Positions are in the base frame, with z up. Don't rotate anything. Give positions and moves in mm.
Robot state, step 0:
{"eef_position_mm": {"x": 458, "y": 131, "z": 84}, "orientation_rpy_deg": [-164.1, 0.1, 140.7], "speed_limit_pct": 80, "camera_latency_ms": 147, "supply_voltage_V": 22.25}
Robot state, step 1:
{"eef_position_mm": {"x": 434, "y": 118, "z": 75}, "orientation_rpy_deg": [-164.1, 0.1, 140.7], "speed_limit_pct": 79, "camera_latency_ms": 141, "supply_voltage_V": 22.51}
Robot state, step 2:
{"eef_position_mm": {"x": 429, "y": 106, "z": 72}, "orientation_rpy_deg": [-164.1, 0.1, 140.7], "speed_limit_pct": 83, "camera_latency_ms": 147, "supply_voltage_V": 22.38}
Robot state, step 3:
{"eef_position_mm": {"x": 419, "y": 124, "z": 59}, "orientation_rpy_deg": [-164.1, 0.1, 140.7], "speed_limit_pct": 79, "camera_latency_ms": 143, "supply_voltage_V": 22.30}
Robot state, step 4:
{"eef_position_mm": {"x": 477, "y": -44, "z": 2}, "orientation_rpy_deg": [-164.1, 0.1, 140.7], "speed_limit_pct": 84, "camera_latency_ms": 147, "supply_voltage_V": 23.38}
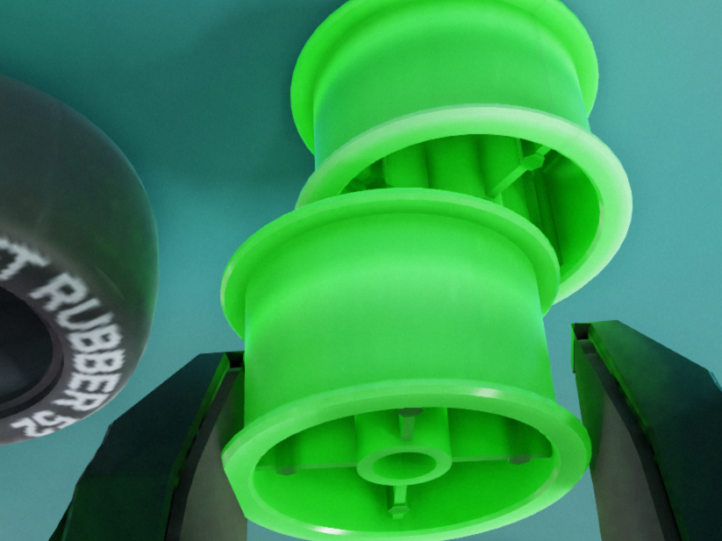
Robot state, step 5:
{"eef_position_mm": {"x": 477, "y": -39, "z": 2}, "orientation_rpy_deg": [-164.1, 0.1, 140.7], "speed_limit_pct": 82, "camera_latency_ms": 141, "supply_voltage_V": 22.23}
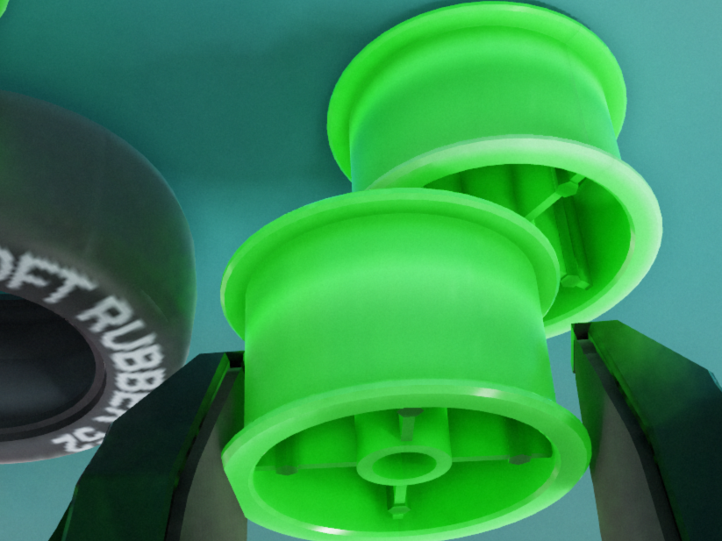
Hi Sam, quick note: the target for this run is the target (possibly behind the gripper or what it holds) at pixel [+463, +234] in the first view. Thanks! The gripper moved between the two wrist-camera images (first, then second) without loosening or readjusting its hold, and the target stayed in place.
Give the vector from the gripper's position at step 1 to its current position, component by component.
{"x": 43, "y": -157, "z": -73}
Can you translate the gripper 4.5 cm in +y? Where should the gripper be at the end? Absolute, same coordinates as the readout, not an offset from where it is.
{"x": 477, "y": 6, "z": 2}
